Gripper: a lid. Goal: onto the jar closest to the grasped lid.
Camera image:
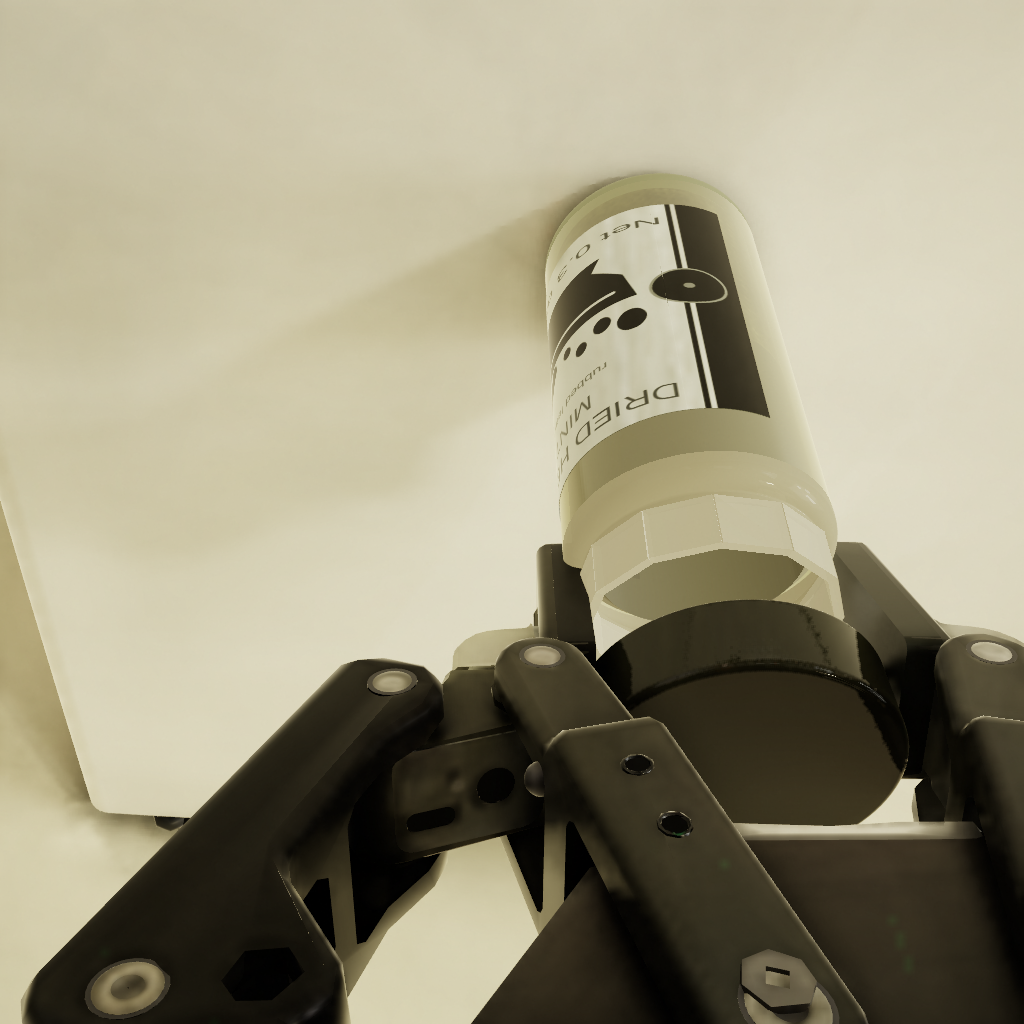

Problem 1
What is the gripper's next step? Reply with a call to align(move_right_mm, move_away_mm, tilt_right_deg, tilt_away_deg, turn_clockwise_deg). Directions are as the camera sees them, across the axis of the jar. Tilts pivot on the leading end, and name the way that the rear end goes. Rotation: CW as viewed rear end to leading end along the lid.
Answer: align(-0.4, -5.9, -1, 10, 0)
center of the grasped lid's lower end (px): x=728, y=708
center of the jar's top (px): x=710, y=624
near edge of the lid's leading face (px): x=708, y=601
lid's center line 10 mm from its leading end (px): x=740, y=765
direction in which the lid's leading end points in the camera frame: [0.00, -0.64, 0.77]
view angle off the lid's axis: 52°
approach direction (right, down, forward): [-0.02, -0.76, 0.65]
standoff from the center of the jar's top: 10.7 mm
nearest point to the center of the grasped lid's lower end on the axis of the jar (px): x=721, y=688
